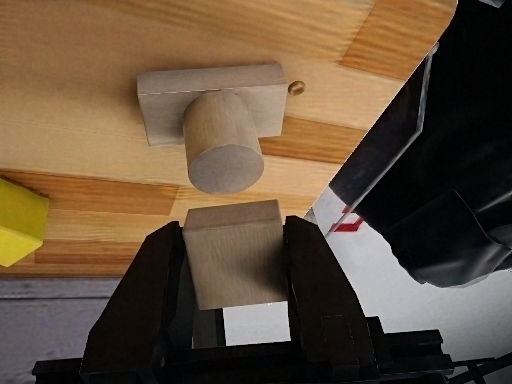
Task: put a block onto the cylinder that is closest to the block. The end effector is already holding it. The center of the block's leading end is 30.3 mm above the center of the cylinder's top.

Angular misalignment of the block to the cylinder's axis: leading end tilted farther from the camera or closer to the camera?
Farther

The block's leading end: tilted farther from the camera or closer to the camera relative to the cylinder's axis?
Farther

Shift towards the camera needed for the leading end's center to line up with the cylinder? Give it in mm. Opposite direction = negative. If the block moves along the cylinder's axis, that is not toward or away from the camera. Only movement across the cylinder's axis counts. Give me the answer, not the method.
2.4

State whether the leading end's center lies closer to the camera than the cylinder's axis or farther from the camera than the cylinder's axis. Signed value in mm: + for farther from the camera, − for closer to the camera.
2.4

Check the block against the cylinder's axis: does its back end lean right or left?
Left

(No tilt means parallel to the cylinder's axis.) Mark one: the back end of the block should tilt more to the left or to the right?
right

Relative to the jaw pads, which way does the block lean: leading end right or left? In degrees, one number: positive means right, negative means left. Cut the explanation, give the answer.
0

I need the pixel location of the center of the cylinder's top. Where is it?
(226, 172)

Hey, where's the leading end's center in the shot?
(238, 243)

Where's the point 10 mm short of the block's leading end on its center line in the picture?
(238, 259)

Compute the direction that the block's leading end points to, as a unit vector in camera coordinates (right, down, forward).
[-0.02, -0.40, 0.91]

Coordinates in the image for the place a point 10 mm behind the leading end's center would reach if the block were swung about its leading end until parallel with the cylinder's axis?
(243, 269)

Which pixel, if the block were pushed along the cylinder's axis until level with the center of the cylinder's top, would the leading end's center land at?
(226, 176)
